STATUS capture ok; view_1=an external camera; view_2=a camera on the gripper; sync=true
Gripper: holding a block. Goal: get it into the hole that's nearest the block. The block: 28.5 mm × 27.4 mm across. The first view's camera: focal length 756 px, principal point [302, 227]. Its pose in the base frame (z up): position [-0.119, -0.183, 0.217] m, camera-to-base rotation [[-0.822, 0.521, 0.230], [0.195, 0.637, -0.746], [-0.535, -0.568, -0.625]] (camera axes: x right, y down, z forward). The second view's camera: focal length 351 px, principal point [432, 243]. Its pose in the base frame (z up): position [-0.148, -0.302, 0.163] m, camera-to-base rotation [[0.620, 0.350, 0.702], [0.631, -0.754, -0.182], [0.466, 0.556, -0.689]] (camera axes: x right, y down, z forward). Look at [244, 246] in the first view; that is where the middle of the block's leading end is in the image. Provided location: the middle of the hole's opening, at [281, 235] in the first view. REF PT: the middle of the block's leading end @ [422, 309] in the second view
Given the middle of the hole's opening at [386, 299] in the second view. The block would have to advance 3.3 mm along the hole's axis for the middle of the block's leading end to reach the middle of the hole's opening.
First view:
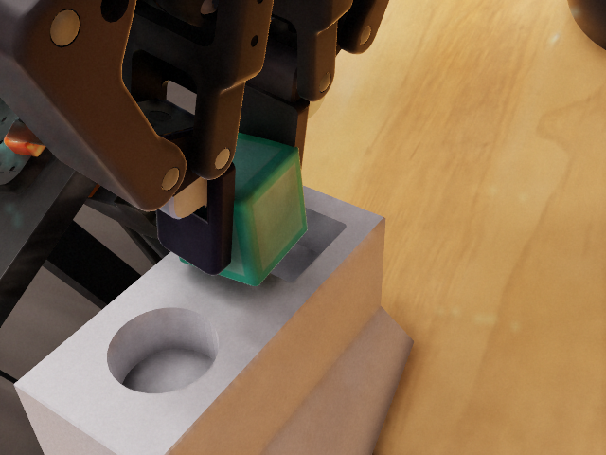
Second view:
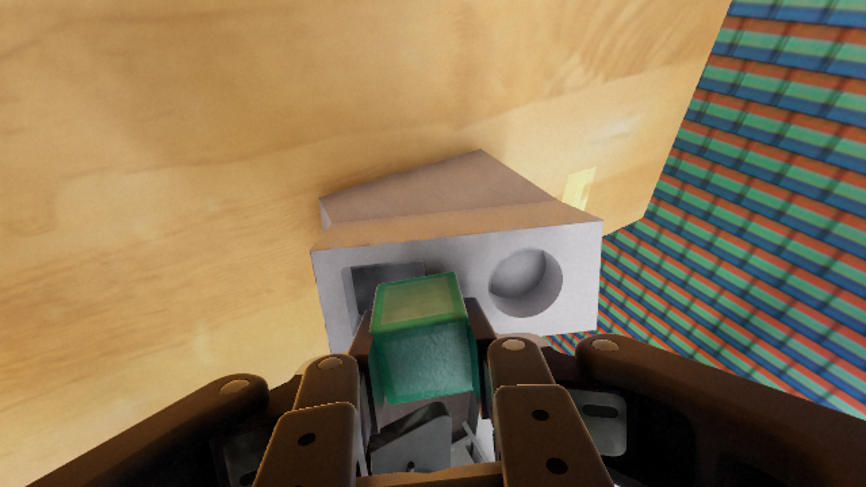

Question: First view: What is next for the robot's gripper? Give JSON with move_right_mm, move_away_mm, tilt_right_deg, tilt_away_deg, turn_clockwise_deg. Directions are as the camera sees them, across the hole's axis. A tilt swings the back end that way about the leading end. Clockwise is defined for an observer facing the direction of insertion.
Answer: {"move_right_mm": 11.1, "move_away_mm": 7.2, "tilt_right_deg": 3, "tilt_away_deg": -3, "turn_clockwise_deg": 4}
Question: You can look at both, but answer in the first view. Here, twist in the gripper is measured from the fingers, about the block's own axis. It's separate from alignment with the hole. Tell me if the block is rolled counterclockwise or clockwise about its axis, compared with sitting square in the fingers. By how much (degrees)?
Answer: 5 degrees counterclockwise
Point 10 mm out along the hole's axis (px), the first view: [280, 209]
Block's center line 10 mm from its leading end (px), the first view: [240, 218]
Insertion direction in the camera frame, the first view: [0.03, 0.76, 0.65]
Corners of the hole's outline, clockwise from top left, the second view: [339, 267], [423, 258], [430, 328], [352, 337]
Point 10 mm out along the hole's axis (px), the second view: [385, 312]
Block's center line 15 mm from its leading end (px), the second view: [423, 334]
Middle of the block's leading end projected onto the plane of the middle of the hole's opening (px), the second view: [421, 304]
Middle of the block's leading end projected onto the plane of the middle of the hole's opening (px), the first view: [245, 254]
